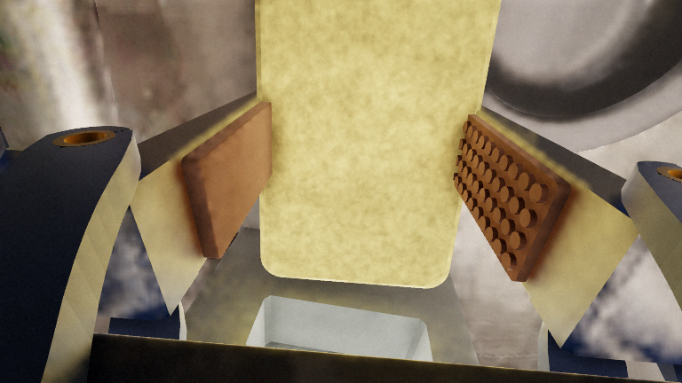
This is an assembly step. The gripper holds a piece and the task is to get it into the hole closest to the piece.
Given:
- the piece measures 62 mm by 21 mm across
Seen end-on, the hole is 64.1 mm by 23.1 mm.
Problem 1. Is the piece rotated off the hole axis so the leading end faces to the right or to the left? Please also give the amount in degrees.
Right, 5°
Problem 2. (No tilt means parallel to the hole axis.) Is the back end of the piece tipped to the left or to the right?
left
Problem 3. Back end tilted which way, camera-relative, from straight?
Away from the camera.
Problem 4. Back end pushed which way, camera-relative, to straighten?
Toward the camera.
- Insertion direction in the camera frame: [-0.12, 0.86, 0.49]
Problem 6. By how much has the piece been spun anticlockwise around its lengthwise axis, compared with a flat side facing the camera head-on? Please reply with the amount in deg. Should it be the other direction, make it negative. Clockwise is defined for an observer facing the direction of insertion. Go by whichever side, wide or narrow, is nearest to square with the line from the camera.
2
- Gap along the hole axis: 20.5 mm
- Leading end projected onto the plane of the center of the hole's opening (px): (345,306)
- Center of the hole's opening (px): (342,333)
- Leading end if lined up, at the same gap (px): (349,294)
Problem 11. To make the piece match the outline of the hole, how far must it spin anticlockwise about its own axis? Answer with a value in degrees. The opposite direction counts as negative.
-2
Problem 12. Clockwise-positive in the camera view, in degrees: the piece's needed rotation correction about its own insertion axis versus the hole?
2°
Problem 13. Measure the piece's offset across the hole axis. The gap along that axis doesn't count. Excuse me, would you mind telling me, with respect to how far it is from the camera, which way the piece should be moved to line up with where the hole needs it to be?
Nearer the camera
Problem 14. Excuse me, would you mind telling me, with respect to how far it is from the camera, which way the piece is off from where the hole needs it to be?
Too far from the camera
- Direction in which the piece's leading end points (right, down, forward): [-0.06, 0.96, 0.29]
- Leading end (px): (352,269)
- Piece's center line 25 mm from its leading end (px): (358,204)
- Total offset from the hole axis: 11.8 mm
